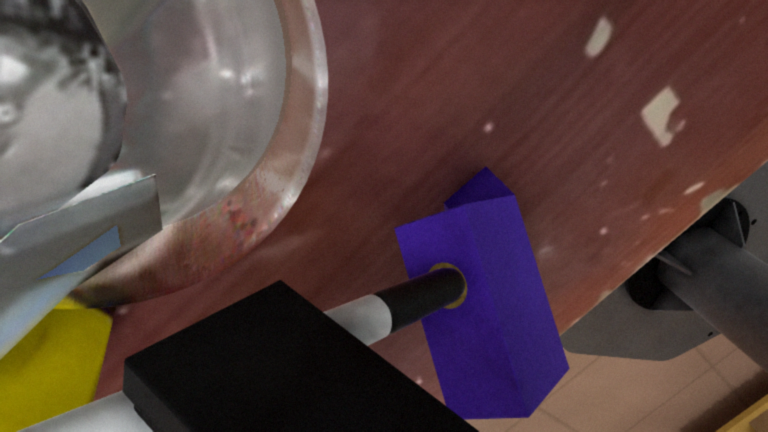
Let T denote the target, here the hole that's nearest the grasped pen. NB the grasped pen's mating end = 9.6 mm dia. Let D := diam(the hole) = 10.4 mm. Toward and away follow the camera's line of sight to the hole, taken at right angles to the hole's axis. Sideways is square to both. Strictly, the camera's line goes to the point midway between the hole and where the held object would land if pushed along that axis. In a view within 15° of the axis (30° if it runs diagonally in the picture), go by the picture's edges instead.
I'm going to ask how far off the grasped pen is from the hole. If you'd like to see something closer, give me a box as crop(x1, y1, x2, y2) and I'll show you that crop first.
crop(330, 150, 560, 380)
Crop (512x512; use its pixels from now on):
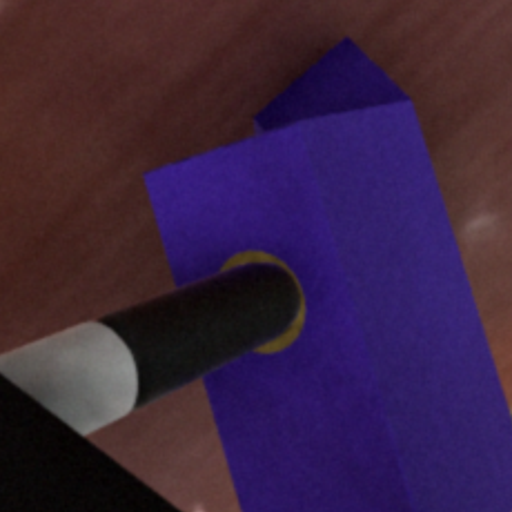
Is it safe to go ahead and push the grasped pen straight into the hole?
Not yet. Swing the grasped pen's back end 8.8° to the near side, pivoting on its leading end. Shift the grasped pen 8 mm to the far side. Then slide it straight in.
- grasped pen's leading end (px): (277,292)
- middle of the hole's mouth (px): (258,302)
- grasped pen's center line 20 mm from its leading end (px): (163,342)
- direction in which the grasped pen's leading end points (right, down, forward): [0.69, -0.17, 0.70]
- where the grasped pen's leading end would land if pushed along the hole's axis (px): (306,280)
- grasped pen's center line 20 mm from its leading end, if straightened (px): (184,334)
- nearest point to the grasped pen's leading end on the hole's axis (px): (228,315)
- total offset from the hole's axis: 8 mm
